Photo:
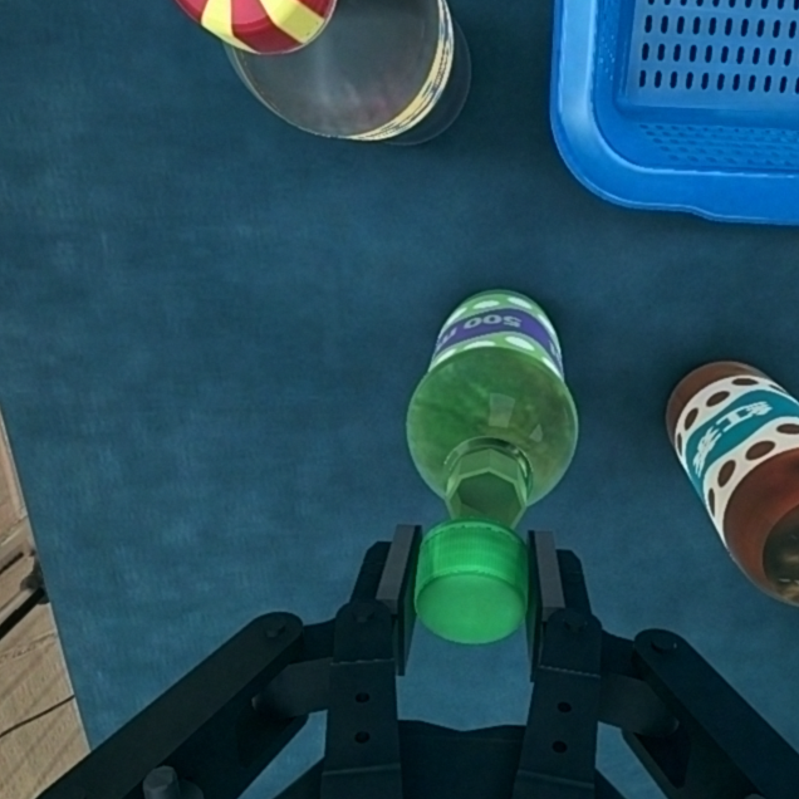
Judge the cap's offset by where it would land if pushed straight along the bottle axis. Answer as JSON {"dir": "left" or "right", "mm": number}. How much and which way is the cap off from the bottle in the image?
{"dir": "left", "mm": 2.0}

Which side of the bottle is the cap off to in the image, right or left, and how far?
Left, 2.0 mm

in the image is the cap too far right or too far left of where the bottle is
too far left

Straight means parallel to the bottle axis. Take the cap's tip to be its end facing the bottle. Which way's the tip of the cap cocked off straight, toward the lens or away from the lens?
Toward

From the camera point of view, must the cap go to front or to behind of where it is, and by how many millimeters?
To front, 3.7 mm

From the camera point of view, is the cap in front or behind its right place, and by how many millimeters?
Behind, 3.7 mm

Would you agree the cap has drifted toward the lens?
No
